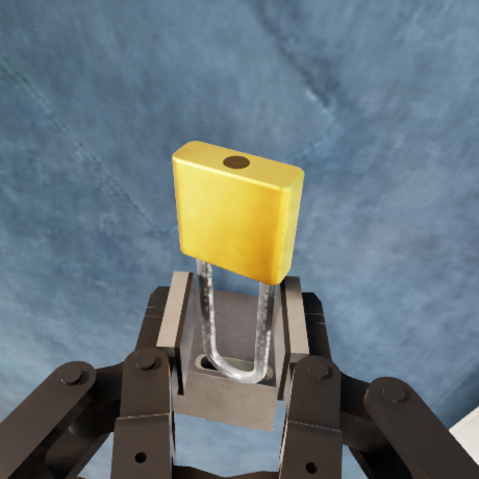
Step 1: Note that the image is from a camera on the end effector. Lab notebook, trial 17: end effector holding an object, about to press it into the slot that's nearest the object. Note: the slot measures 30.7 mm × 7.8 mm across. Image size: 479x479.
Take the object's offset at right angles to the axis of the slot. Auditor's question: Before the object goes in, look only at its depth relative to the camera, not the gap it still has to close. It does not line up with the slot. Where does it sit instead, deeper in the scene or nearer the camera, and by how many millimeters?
Nearer the camera, 8 mm
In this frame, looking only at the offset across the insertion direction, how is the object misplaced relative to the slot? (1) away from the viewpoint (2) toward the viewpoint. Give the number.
2
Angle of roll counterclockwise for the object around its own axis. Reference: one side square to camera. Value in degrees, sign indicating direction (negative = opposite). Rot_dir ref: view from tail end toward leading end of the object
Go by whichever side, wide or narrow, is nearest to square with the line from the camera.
-27
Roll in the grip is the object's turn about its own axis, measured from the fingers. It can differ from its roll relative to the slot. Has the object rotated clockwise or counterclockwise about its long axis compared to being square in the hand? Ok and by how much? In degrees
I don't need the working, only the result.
Clockwise, 26°
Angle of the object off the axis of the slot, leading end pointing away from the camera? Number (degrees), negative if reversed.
1
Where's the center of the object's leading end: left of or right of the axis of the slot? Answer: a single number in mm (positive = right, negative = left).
0
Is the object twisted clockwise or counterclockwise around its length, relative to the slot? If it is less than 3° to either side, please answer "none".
Clockwise
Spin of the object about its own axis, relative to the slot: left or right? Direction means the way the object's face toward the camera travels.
Left
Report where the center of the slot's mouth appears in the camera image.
(233, 366)
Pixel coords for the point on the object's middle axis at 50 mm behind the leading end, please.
(236, 294)
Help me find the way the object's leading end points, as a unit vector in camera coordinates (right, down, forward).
[0.01, 0.66, 0.75]
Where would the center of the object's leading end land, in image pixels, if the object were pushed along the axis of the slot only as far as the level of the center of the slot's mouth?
(234, 380)
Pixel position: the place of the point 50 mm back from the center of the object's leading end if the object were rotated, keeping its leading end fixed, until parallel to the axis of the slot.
(239, 293)
